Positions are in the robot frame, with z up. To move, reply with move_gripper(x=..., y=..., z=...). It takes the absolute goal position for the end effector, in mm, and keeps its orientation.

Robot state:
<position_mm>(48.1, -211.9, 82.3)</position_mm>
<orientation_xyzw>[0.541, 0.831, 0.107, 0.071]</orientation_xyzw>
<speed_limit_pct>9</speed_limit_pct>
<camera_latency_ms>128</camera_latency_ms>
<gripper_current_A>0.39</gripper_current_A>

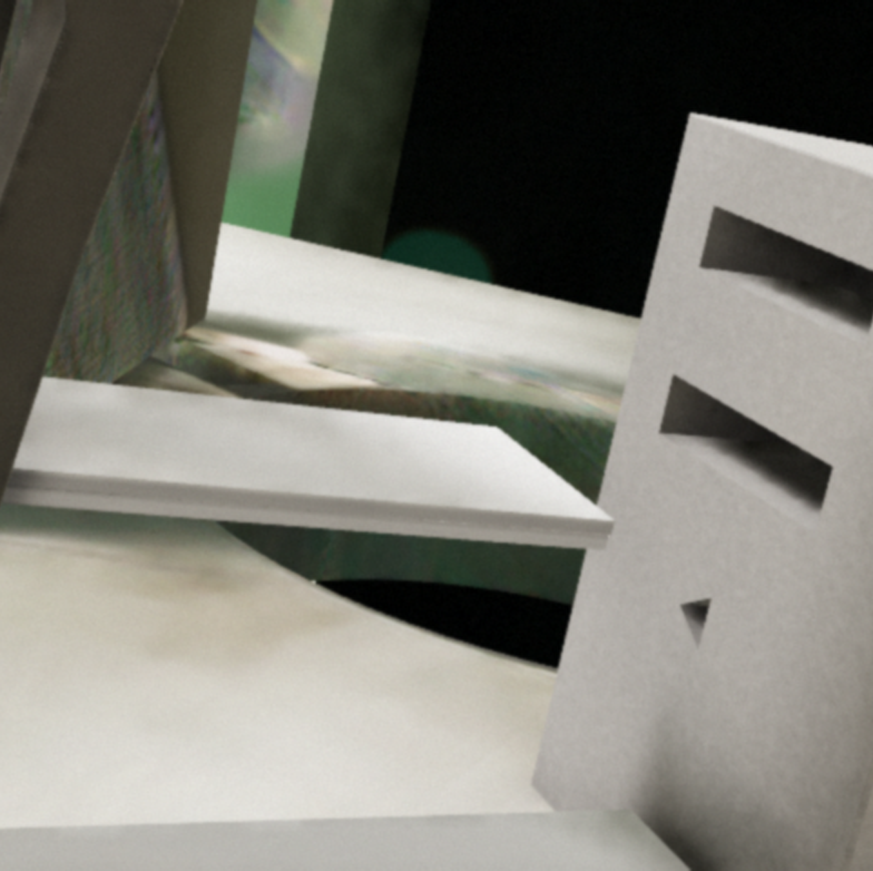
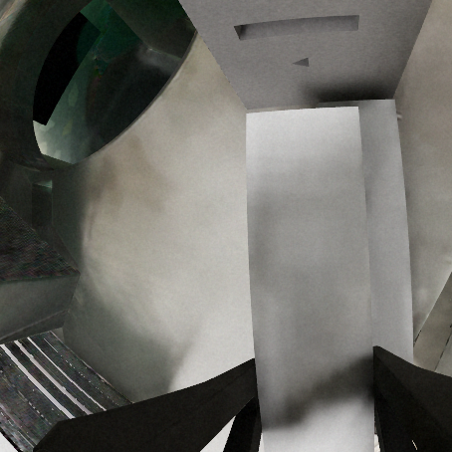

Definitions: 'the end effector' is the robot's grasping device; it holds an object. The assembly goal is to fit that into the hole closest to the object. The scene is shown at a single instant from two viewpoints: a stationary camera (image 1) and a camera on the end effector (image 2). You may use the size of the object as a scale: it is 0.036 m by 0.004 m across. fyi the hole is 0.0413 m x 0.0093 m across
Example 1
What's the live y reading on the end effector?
-211.9 mm
